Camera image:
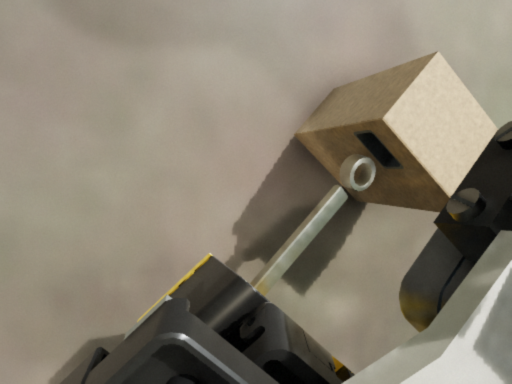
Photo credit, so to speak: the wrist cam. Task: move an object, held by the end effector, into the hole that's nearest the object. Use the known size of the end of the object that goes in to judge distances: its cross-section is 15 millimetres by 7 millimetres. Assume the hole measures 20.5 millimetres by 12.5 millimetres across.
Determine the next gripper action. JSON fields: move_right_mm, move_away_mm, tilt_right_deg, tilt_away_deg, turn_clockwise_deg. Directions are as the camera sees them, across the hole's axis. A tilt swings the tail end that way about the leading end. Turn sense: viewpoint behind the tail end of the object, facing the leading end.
{"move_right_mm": 0.6, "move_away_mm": -0.4, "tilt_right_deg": 1, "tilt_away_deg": -1, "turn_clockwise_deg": -18}
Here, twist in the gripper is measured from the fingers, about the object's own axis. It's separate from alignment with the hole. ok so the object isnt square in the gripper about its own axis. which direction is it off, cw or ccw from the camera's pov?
cw
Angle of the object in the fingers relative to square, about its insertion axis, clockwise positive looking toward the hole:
+19°
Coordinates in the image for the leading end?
[368, 159]
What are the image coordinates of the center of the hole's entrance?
[378, 150]
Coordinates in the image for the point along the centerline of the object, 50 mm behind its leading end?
[292, 248]
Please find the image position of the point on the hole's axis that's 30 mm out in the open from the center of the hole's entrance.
[335, 203]
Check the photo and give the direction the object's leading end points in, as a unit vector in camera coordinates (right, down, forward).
[0.66, -0.73, 0.16]
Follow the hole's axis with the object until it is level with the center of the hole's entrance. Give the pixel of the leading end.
[376, 149]
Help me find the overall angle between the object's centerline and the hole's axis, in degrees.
1°
